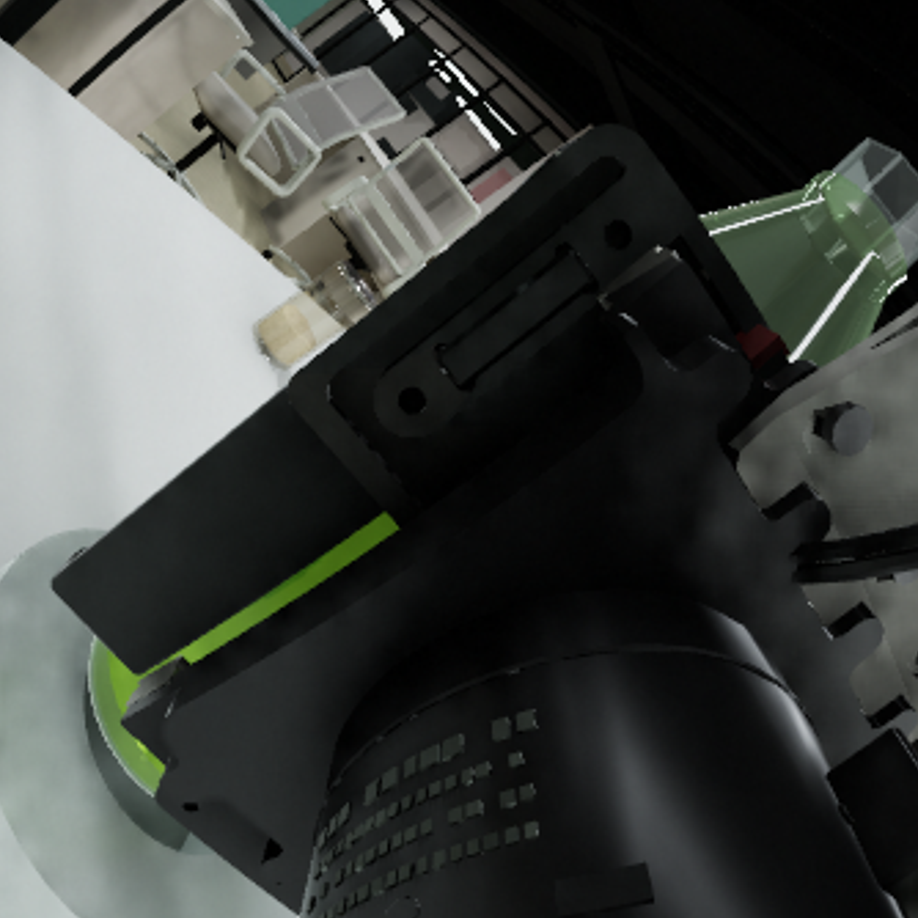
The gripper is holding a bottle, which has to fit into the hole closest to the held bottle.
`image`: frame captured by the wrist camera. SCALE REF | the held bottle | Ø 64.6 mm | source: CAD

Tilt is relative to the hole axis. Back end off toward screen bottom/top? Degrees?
Toward screen top, 3°
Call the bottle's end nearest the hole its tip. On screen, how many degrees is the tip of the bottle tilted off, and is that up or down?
3°, down
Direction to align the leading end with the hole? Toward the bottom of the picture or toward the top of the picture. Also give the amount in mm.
Down, 6.7 mm
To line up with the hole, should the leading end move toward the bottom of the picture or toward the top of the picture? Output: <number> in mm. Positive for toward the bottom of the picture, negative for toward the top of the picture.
6.7
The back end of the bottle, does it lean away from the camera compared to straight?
No
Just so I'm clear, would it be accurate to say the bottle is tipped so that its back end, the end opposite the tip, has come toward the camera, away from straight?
Yes
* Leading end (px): (176, 711)
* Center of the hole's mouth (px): (178, 737)
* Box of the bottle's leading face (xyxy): [85, 612, 254, 817]
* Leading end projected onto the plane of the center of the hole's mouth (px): (166, 715)
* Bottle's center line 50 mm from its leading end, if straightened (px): (334, 636)
